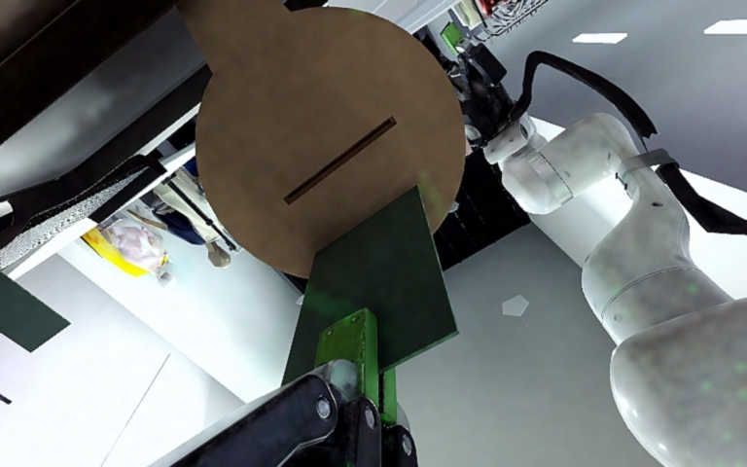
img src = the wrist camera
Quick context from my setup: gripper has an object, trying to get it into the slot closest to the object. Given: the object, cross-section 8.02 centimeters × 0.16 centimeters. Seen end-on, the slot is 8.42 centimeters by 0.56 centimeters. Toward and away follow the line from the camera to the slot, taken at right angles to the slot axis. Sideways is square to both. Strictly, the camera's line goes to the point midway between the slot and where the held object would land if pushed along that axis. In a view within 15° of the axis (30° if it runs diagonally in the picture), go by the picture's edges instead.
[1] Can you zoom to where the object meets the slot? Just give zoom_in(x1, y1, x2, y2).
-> zoom_in(230, 100, 500, 370)
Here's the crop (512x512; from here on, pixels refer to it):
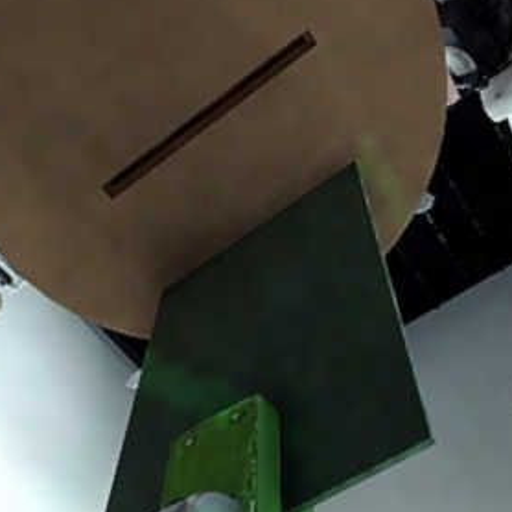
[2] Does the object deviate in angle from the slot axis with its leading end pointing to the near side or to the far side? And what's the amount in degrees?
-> Near side, 3°
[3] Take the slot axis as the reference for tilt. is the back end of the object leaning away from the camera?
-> yes
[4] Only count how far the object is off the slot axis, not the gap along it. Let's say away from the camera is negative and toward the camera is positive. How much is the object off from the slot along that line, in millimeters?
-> -38 mm
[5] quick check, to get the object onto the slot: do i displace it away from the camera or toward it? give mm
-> toward the camera, 38 mm
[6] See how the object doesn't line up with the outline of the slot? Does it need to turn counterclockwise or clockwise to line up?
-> clockwise
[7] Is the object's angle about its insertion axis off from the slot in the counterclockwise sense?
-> Yes.
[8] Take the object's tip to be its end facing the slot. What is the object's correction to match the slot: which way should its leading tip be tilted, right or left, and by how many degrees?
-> Left, 13 degrees
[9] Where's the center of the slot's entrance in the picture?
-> [208, 115]
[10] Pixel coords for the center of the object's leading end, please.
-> [255, 230]
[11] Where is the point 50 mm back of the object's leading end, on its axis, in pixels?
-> [250, 316]
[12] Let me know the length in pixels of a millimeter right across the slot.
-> 3.1
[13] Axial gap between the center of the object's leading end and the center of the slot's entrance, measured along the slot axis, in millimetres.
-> Unclear when looking along the axis: about 0 to 24 mm. A side view would help.
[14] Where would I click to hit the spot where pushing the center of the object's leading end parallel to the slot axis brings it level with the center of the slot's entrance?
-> [249, 219]
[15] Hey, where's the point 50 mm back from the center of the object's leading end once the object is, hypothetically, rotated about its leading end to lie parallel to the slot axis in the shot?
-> [285, 289]
